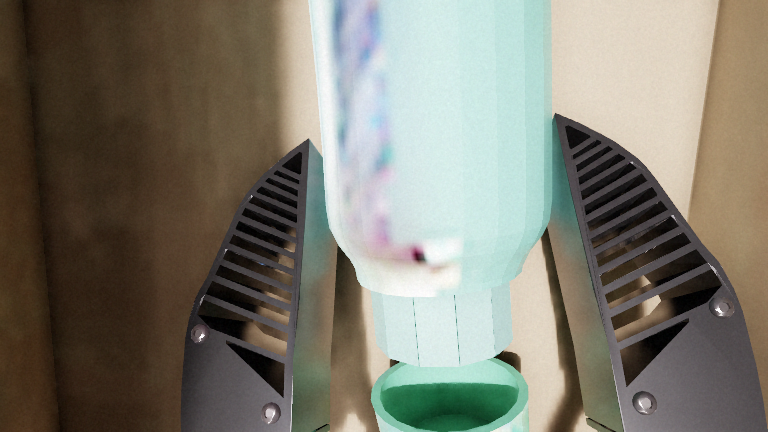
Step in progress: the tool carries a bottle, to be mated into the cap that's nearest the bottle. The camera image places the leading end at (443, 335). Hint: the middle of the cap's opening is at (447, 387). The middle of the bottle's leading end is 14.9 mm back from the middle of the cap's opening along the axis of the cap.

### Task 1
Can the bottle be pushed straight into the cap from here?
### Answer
Yes. It's lined up and straight, so push it straight in.
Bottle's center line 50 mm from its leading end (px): (427, 136)
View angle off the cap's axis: 59°
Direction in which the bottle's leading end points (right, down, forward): [0.10, 0.98, 0.15]
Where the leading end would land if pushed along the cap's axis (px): (449, 388)
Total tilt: 2°
